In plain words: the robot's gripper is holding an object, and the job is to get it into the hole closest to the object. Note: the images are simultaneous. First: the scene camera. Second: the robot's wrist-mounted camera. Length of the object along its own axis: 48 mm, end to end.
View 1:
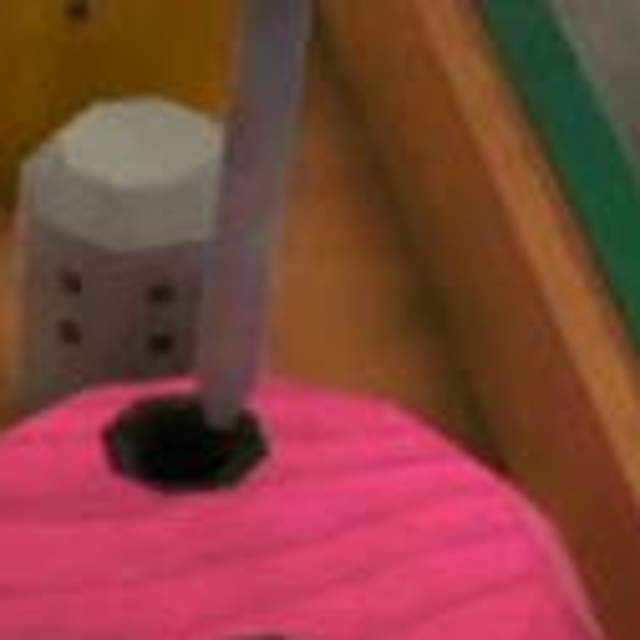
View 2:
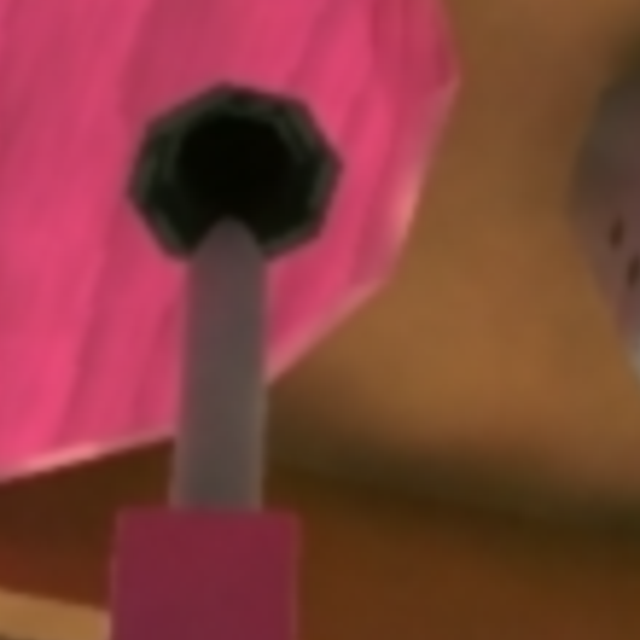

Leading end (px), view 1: (219, 423)
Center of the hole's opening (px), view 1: (183, 442)
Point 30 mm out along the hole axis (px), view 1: (188, 20)
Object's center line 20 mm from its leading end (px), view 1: (254, 161)
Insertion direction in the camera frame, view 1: [0.03, 0.76, 0.65]
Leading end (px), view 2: (230, 230)
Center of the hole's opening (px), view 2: (234, 179)
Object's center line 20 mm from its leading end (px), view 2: (217, 467)
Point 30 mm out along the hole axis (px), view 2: (281, 514)
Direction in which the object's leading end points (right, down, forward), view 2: [-0.02, -0.44, 0.90]
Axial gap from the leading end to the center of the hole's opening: 0.9 mm
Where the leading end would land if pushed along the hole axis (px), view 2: (229, 221)
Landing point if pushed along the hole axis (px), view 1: (219, 435)
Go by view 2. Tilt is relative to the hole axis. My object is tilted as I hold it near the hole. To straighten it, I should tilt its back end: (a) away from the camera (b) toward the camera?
b
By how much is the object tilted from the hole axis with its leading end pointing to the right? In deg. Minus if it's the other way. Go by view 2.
+5.6
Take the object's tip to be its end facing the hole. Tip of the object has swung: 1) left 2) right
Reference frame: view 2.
2
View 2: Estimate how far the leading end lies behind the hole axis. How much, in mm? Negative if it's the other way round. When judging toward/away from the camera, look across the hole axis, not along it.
+2.3
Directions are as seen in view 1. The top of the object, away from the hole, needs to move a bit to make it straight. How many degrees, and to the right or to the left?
5.1° to the left
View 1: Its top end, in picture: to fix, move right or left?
left
